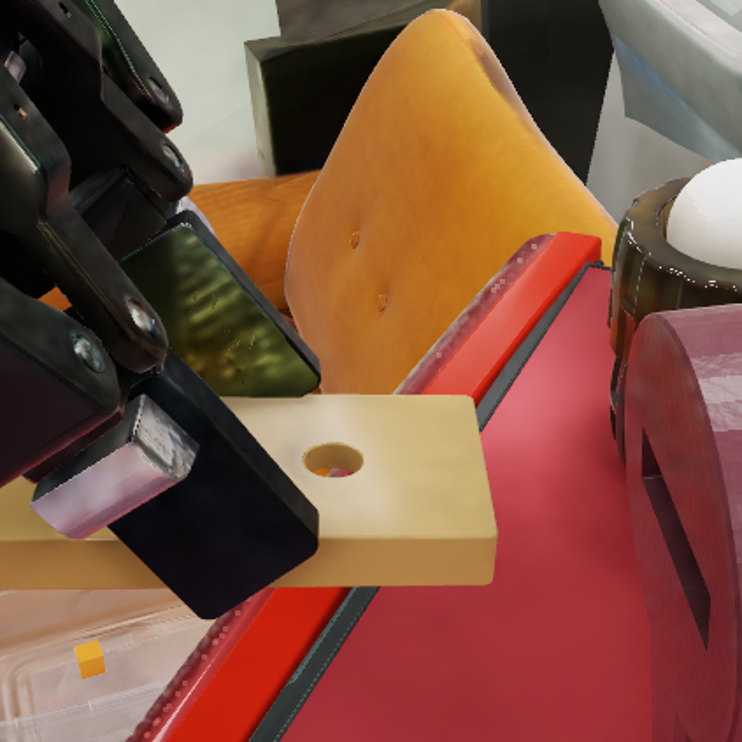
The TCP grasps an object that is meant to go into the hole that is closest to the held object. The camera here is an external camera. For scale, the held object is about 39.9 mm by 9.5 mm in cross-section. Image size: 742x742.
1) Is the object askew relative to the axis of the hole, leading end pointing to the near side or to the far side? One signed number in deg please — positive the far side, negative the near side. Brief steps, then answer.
If it were straight, the object would be seen about 85° from end-on
It's seen about 82° from end-on
Its tail end leans 85 - 82 = 3° to the near side, so its leading end points to the far side
Final answer: 3
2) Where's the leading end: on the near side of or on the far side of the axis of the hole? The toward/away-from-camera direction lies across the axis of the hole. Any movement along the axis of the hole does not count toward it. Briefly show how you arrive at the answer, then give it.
Leading end at (482, 484), hole at (672, 531)
Gap along the axis ≈ 28.0 mm
Pushed straight in, it lands at (649, 464)
Its miss has a component of 14.0 px to the far side
Scale that way ≈ 1.28 px/mm
Offset = 14.0 / 1.28 = 10.9 mm
Final answer: far side
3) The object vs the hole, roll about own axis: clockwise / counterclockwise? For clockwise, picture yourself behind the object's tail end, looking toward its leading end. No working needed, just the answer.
counterclockwise
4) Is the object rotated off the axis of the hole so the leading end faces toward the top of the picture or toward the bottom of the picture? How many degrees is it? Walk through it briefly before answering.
Leading end at (482, 484)
50 mm back along its center line: (170, 484)
If it were straight, that would be at (173, 521)
The difference has a component of 37.0 px toward the top of the picture
At about 6.32 px/mm, that's 37.0 / 6.32 = 5.9 mm
Its tail end leans asin(5.9 / 50) = 7° that way, so its leading end points toward the bottom of the picture
Final answer: down, 7°
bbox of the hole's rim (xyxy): [641, 425, 710, 653]
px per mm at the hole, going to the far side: 1.4
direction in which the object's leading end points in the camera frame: [0.99, 0.02, 0.15]
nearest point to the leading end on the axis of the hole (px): (497, 554)
